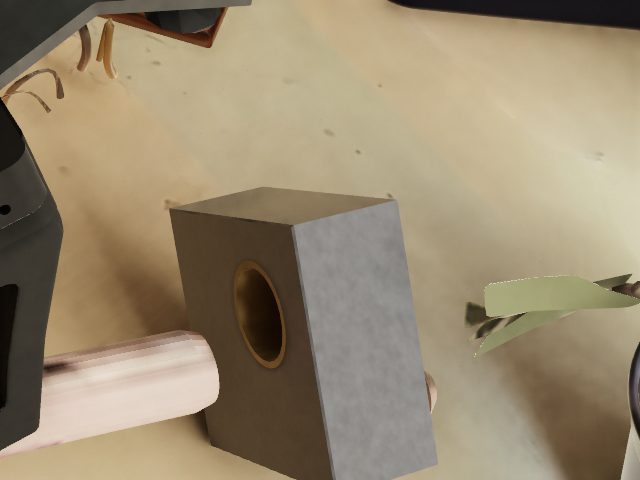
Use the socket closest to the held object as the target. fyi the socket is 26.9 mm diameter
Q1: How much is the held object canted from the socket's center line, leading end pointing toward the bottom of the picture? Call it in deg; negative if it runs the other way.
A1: 1

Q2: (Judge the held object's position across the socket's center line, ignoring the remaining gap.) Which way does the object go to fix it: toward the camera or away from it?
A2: Toward the camera, 9 mm.

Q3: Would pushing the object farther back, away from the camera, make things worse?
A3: Yes
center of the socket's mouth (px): (259, 314)
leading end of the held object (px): (202, 367)
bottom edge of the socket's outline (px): (271, 361)
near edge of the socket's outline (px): (278, 308)
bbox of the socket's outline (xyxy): [236, 267, 282, 361]
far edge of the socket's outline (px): (240, 320)
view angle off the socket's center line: 66°
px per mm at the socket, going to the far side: 1.5
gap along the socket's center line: 17 mm
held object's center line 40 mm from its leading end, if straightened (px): (68, 404)
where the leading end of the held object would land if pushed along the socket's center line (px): (256, 352)
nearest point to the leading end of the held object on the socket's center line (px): (204, 329)
